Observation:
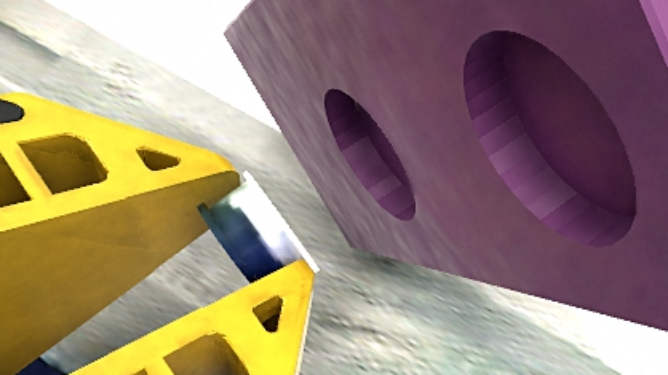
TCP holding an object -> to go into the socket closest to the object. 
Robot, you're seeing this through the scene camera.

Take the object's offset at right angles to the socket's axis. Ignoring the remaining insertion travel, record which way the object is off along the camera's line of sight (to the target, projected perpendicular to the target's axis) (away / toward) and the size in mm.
Away, 3 mm
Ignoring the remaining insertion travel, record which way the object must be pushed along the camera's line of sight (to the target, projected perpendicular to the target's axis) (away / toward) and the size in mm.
Toward, 3 mm
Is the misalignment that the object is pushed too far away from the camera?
Yes
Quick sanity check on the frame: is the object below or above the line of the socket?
Below
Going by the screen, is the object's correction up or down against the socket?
The correction is up on the screen.
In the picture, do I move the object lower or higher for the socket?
Move it higher in the picture.
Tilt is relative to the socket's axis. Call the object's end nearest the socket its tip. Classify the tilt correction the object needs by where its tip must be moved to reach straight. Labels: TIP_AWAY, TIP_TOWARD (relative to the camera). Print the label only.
TIP_AWAY
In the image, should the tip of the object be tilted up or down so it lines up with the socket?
down
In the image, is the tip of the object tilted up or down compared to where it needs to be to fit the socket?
up
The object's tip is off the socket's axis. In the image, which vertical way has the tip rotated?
Up
